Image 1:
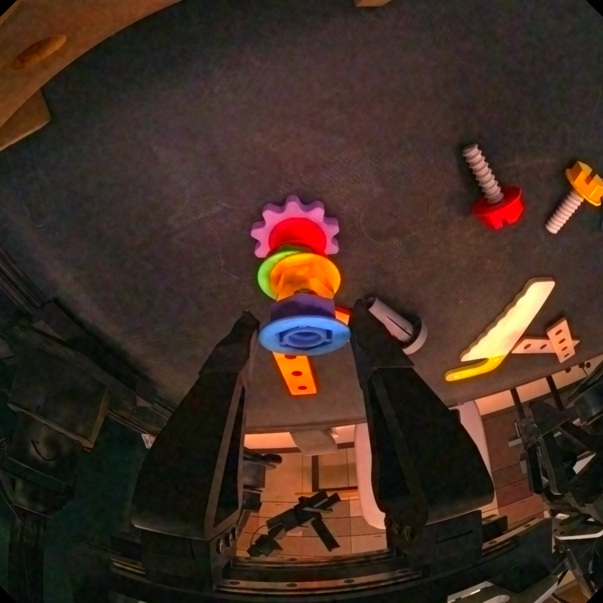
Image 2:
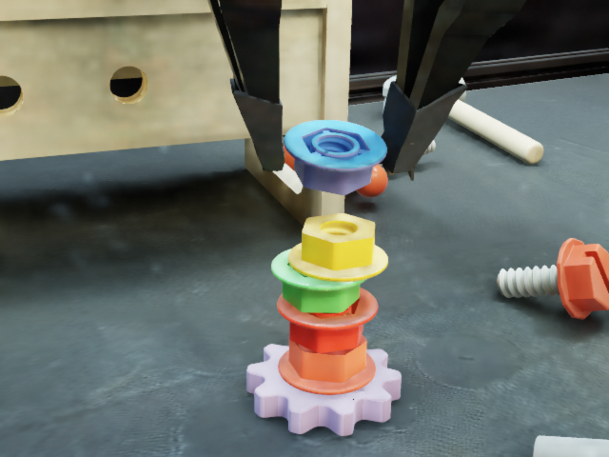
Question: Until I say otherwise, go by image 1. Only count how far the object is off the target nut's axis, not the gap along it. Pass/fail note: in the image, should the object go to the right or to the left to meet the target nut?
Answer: To the right
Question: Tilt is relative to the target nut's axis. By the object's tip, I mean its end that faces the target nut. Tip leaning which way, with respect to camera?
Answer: Toward the camera.
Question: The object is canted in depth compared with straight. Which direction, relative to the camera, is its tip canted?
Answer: Toward the camera
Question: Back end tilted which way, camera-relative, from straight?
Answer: Away from the camera.
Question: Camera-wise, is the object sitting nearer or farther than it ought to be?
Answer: nearer
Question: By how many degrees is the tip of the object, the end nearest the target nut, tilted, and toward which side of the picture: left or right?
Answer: 2° to the left
